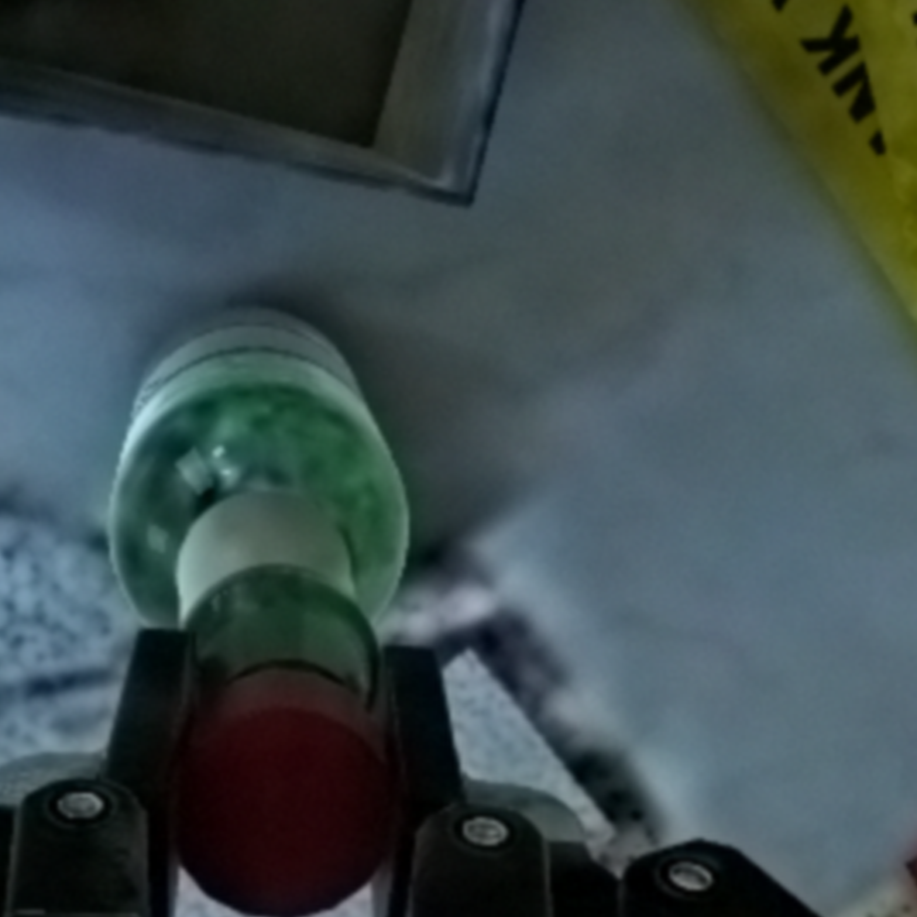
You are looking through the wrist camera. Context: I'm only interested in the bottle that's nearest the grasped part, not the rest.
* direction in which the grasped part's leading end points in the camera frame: [0.04, -0.26, 0.96]
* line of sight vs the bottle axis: 23°
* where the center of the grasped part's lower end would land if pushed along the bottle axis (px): (282, 762)
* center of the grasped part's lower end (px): (282, 768)
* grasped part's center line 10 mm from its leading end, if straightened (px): (286, 807)

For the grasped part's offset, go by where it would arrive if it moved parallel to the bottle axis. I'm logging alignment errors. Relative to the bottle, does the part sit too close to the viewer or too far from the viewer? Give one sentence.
It sits too far from the viewer.

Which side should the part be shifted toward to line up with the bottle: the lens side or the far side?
the lens side
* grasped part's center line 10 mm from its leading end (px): (281, 800)

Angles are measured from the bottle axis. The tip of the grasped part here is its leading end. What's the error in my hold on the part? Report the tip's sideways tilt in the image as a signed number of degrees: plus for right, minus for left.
3°

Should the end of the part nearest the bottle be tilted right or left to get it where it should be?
left
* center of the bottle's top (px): (284, 733)
